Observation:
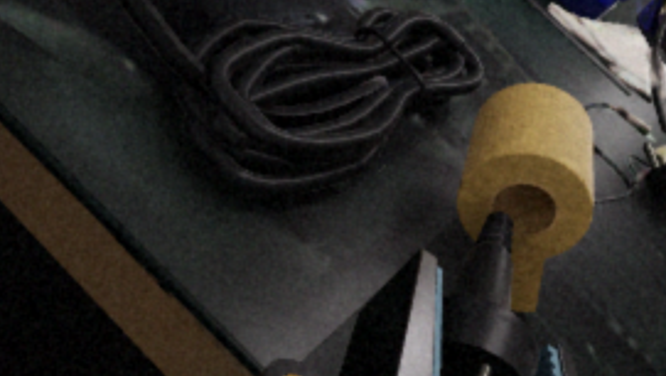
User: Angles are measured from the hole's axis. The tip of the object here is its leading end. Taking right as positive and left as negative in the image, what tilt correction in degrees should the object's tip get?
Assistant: -3°

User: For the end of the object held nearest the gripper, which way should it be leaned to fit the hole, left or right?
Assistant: right

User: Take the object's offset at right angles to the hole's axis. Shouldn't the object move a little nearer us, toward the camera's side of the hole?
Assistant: Yes

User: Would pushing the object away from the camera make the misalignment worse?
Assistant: Yes

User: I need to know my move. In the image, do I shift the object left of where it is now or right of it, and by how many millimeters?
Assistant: Right of it, 7 mm

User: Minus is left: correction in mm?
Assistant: 7 mm
